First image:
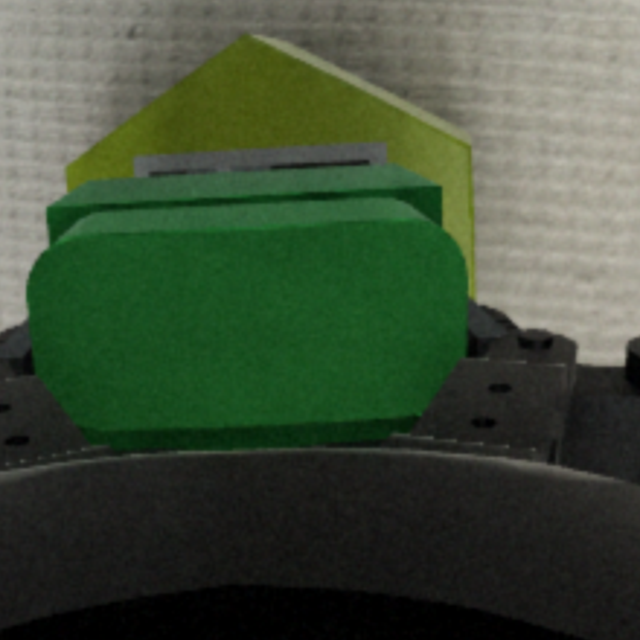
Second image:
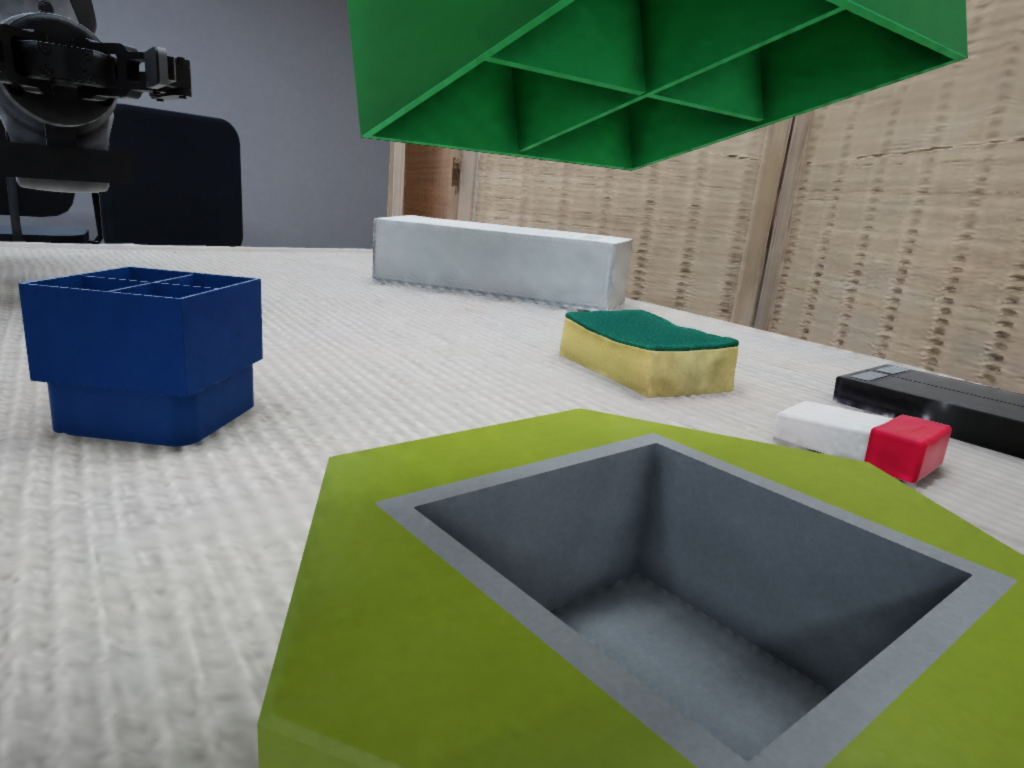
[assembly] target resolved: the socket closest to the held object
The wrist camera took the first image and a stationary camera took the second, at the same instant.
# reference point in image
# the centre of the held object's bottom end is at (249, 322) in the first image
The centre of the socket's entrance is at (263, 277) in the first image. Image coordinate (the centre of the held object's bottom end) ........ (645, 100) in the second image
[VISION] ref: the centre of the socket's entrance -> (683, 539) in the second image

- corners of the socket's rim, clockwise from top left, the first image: (148, 171), (369, 160), (379, 383), (168, 379)
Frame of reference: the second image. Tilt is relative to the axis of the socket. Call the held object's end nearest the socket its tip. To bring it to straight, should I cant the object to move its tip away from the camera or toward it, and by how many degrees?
Tip away from the camera, 10°
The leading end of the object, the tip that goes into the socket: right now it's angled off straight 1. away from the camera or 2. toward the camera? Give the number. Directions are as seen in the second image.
2
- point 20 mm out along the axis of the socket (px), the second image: (702, 427)
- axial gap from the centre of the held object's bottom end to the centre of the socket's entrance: 67.9 mm
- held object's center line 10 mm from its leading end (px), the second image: (641, 30)
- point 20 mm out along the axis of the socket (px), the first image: (245, 294)
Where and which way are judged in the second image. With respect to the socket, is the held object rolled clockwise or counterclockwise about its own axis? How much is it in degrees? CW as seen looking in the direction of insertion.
clockwise, 1°
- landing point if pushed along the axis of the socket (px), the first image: (310, 253)
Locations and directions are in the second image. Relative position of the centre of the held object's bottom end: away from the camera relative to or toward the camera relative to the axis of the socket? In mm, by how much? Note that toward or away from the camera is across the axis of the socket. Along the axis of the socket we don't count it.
away, 3.2 mm
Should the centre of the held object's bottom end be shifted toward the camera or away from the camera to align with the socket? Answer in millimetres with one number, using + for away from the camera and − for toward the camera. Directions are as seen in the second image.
-3.2
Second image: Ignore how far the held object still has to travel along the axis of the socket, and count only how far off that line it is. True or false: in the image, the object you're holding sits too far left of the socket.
True
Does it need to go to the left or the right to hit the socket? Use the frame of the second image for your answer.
right
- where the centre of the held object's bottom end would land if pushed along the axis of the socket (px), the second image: (594, 515)
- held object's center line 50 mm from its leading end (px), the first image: (253, 418)
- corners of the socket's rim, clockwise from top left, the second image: (412, 507), (656, 442), (973, 574), (747, 763)
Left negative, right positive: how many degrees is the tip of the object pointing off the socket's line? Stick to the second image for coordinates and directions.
12°
